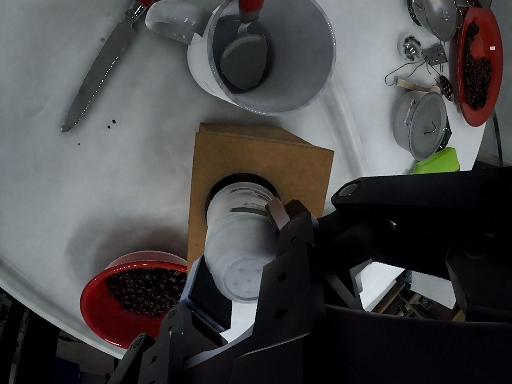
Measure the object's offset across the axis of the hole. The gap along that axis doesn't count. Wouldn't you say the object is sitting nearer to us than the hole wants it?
No
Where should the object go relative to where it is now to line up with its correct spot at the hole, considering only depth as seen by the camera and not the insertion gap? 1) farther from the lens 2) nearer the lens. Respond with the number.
2
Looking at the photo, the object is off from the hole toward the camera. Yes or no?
No
